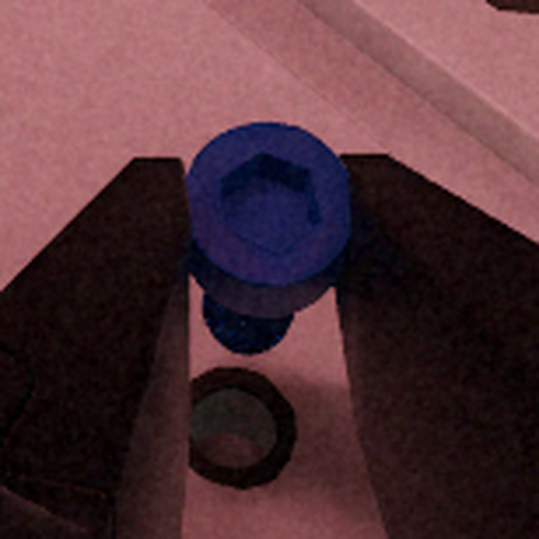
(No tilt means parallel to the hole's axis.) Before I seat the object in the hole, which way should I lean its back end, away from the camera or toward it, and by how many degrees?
Away from the camera, by 17 degrees.
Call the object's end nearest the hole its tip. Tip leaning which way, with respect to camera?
Away from the camera.
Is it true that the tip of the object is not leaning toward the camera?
Yes
